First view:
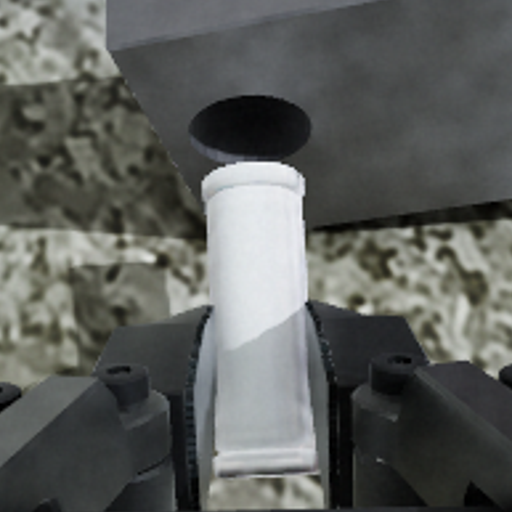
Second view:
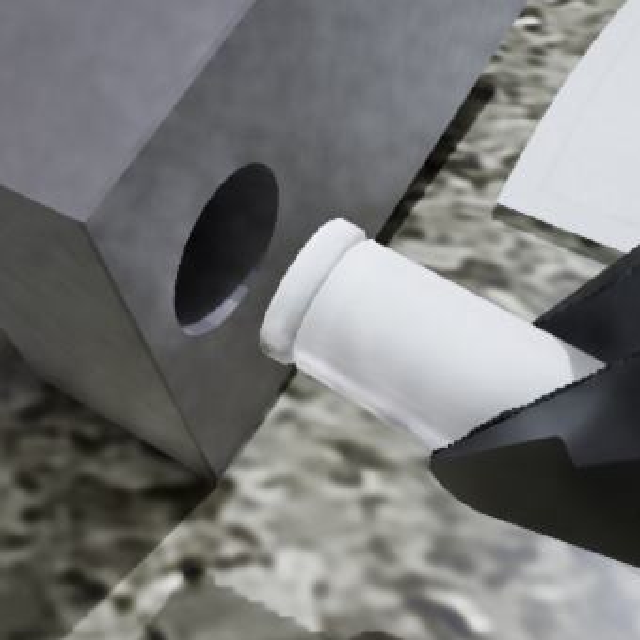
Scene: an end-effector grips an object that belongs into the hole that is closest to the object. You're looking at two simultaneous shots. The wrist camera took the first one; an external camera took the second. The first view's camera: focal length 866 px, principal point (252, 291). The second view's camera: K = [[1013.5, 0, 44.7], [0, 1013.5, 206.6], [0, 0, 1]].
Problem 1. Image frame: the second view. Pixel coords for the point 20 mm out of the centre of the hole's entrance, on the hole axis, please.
(378, 316)
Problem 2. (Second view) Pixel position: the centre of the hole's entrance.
(228, 250)
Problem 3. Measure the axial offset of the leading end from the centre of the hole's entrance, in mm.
9.8 mm
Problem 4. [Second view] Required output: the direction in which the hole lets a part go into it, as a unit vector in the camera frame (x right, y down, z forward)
[-0.74, -0.35, 0.57]
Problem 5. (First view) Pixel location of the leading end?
(252, 179)
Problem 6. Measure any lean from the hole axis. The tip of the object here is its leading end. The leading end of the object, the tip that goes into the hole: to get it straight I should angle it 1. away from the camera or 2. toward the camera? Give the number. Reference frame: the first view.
1
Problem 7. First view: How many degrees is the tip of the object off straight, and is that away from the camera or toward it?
10°, toward the camera
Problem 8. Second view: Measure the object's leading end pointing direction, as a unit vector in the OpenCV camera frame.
[-0.77, -0.47, 0.44]
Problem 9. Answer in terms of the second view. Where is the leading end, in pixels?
(298, 283)
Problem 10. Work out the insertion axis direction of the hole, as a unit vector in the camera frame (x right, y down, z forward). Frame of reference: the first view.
[-0.05, -0.92, 0.39]
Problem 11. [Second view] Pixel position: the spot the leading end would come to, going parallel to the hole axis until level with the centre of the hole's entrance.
(228, 252)
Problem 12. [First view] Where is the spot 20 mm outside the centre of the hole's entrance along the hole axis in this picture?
(255, 227)
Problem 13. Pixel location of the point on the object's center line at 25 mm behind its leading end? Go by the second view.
(501, 399)
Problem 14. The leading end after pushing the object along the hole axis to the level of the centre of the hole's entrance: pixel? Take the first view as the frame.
(250, 133)
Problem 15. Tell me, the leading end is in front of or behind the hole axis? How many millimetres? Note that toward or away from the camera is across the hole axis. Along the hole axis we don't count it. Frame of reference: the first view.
behind, 0.4 mm
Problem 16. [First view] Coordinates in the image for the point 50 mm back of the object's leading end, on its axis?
(267, 458)
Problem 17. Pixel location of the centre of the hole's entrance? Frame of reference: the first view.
(250, 132)
